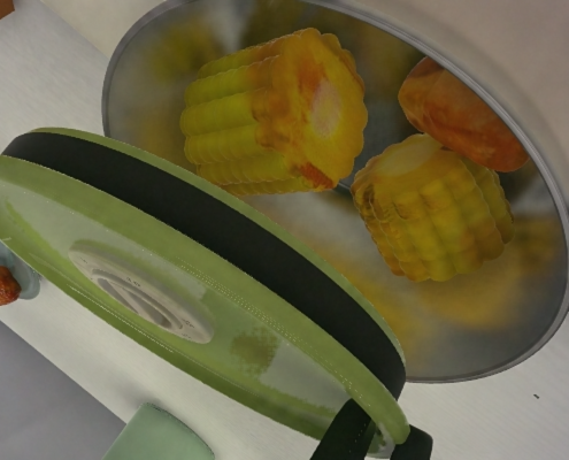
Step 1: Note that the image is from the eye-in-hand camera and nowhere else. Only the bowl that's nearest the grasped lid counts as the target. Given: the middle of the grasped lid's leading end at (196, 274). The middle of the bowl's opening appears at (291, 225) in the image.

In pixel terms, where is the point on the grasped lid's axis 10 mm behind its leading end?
(176, 307)
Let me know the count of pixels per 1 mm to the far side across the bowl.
2.5
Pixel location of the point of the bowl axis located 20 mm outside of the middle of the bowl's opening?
(248, 284)
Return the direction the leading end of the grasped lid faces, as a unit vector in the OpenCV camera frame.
[0.51, -0.79, 0.33]
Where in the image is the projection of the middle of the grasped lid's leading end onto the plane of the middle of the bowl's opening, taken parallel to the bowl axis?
(232, 230)
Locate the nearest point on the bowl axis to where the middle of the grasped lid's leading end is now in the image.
(255, 274)
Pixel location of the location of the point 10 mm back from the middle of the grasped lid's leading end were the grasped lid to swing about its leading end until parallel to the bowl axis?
(173, 303)
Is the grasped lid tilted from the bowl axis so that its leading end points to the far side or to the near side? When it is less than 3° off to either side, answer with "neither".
near side
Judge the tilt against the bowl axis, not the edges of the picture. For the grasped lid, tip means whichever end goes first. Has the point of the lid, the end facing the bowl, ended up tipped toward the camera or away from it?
Toward the camera
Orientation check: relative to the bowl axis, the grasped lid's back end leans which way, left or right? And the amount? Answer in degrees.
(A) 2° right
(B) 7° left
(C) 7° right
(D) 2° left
C
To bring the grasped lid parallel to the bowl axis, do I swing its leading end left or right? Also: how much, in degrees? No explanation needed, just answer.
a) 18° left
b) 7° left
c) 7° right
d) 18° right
c
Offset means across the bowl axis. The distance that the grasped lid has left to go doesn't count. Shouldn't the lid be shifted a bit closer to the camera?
Yes
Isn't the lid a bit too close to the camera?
No
